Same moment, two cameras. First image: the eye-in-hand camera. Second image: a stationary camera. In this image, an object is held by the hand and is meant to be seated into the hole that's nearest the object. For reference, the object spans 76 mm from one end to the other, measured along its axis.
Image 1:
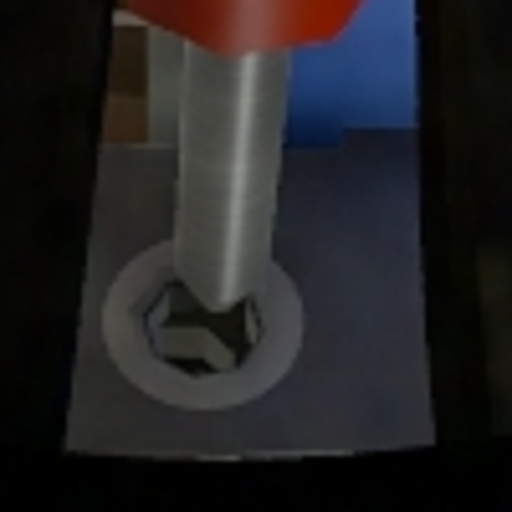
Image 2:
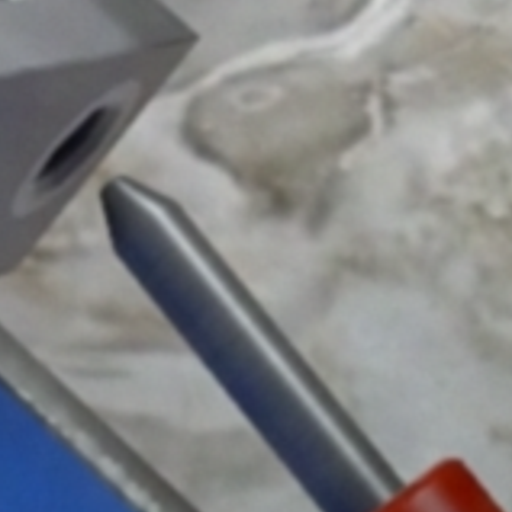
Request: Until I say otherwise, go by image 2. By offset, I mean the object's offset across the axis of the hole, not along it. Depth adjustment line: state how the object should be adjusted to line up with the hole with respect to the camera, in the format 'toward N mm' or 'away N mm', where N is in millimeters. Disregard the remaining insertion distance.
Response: away 1.0 mm
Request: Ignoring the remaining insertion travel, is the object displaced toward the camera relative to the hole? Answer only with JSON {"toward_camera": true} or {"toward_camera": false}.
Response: {"toward_camera": true}
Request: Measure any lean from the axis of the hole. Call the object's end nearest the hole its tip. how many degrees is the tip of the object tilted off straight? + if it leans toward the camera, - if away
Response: +2°
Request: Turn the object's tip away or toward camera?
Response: away
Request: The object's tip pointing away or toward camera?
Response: toward
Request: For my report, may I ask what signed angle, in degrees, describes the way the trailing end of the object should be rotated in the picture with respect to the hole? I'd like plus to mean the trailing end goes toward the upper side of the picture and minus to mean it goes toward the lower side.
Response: +8°
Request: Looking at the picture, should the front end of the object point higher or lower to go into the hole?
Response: lower
